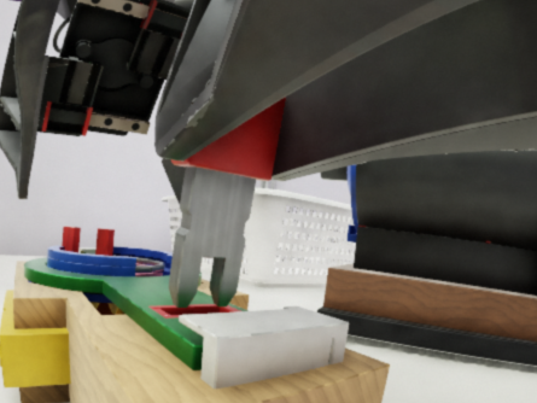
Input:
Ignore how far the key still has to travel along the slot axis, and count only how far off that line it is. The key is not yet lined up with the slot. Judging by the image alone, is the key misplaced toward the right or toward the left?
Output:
Toward the right

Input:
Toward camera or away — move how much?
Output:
6.5 mm away from the camera.

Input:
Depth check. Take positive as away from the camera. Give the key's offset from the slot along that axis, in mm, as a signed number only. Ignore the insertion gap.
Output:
-6.5

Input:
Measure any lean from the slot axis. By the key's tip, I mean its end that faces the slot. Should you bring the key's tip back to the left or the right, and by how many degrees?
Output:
The right, 3.6°

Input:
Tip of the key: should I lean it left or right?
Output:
Right.

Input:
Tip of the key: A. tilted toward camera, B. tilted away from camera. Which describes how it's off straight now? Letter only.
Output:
B
